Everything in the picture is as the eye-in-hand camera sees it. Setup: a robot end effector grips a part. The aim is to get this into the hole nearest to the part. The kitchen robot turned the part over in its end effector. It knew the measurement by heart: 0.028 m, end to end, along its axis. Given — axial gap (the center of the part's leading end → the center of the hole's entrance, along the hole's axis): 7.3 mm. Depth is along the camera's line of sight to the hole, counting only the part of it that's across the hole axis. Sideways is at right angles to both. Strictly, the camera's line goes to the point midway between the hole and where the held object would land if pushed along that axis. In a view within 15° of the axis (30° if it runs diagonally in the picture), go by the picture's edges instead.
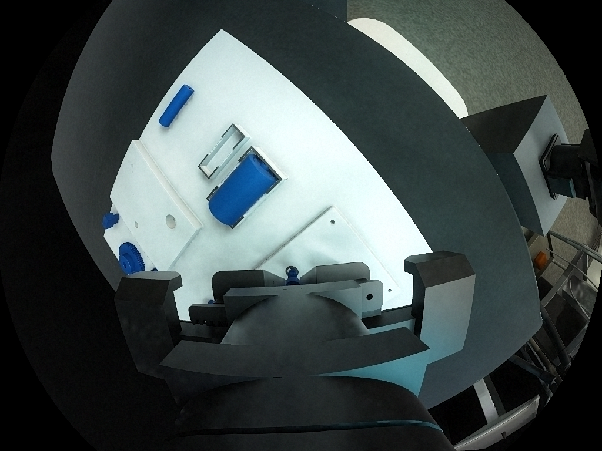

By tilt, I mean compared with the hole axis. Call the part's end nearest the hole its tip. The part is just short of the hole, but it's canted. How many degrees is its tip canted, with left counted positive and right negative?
+10°
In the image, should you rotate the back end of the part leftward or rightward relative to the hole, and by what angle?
Leftward, 10°
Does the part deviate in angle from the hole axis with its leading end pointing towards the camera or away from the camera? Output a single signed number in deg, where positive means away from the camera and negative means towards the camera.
9
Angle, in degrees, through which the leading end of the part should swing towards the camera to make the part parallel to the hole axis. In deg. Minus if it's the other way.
9
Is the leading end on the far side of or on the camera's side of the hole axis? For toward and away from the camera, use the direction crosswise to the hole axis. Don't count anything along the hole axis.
camera's side
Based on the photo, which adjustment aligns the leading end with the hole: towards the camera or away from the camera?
away
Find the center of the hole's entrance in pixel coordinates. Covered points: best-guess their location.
[291, 271]
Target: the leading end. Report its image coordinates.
[292, 273]
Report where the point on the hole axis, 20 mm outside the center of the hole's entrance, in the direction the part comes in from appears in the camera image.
[287, 282]
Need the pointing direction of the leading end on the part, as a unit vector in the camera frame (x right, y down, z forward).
[-0.05, -0.21, 0.98]
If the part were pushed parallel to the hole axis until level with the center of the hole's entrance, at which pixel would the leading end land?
[294, 269]
